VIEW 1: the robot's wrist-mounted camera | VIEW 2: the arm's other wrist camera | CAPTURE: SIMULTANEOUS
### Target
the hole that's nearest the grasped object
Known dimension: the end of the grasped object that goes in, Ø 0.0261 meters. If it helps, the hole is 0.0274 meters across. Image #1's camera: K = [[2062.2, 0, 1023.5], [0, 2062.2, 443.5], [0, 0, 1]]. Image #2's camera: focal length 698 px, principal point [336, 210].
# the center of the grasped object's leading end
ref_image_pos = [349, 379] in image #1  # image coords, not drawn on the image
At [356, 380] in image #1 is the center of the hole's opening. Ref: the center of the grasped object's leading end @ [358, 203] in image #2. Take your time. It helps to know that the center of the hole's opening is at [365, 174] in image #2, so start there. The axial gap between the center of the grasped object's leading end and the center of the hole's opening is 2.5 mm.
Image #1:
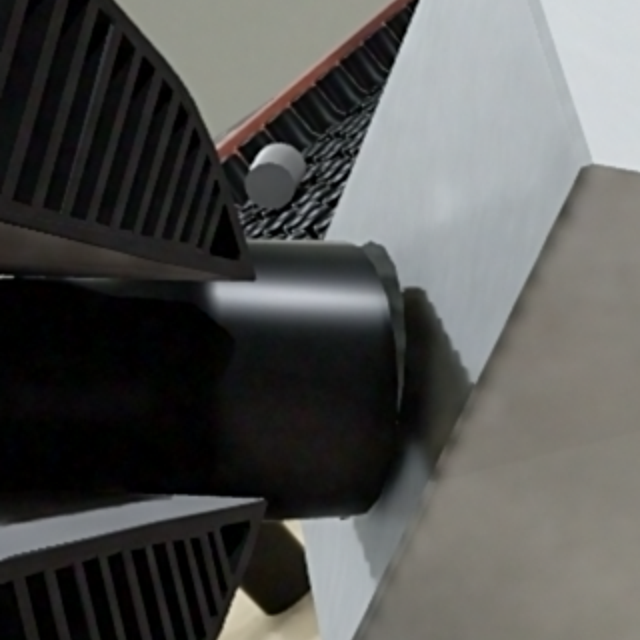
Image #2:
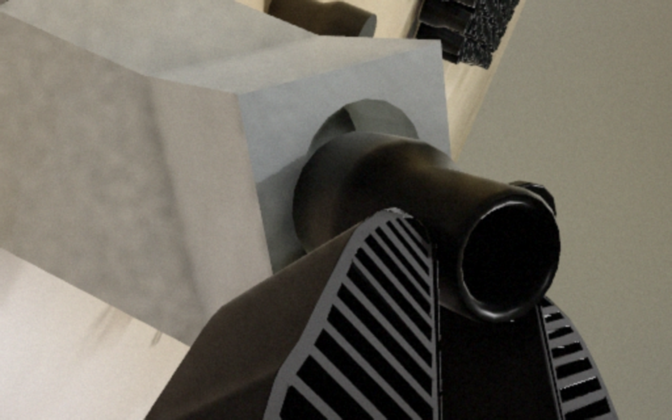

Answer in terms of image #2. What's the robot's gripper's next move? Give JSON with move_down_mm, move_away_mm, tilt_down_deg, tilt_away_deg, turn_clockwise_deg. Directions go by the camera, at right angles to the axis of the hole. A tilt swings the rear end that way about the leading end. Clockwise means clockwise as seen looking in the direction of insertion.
{"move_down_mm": -5.5, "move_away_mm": 1.3, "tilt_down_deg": 0, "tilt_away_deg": 7, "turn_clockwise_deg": 0}
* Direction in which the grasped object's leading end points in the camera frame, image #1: [0.80, -0.04, 0.60]
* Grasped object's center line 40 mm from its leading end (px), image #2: [504, 256]
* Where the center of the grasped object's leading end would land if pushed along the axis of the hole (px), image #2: [351, 200]
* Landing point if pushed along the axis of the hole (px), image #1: [374, 382]
